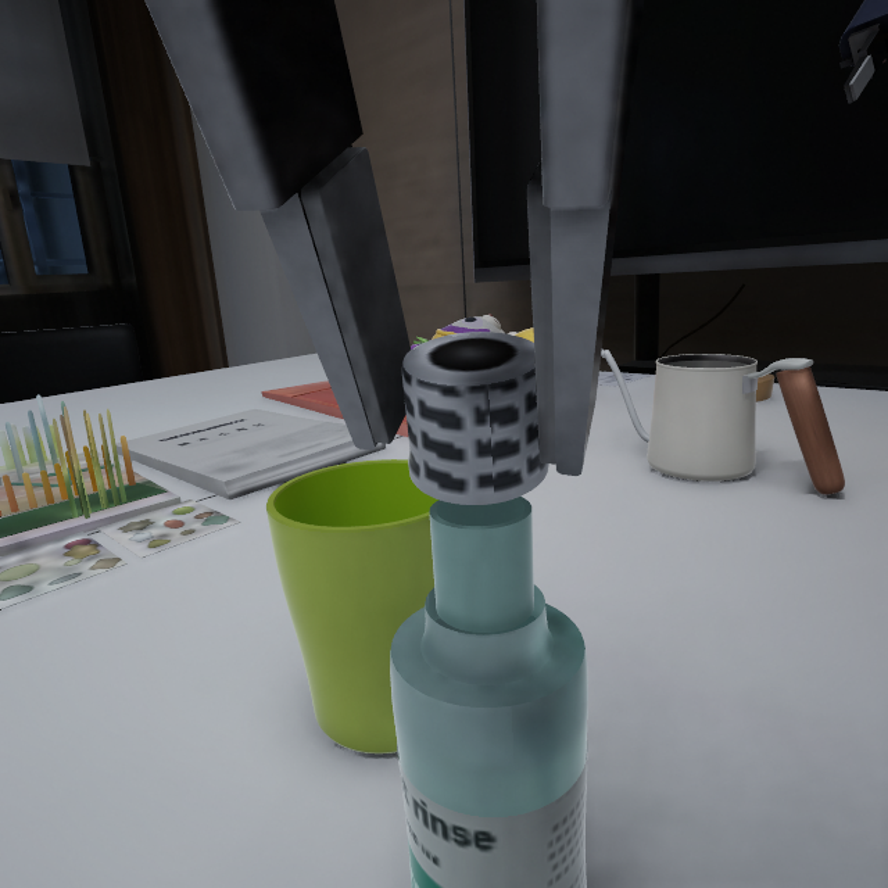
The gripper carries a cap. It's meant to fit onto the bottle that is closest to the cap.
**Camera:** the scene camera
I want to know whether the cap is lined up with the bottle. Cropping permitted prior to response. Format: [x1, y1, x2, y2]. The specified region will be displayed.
[300, 310, 590, 600]
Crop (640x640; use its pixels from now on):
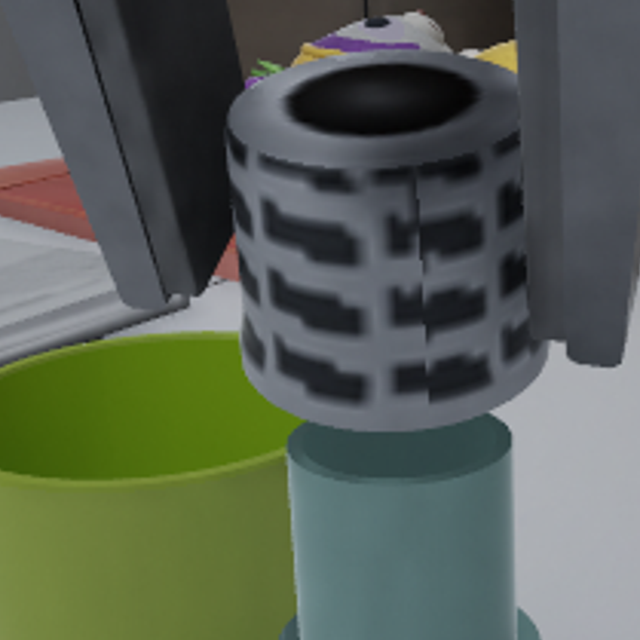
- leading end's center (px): [394, 341]
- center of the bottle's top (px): [398, 438]
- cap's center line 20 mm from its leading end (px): [382, 135]
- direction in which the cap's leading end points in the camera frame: [0.08, 0.86, 0.50]
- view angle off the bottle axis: 68 degrees
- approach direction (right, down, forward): [0.06, 0.96, 0.27]
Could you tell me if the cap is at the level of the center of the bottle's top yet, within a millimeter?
no
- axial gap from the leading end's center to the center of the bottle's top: 7.9 mm
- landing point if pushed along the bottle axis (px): [398, 424]
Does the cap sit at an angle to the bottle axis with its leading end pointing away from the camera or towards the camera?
away
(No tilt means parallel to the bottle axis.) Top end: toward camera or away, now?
toward
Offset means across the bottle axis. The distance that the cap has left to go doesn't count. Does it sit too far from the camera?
Yes.
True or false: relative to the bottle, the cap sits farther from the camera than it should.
True
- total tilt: 14 degrees
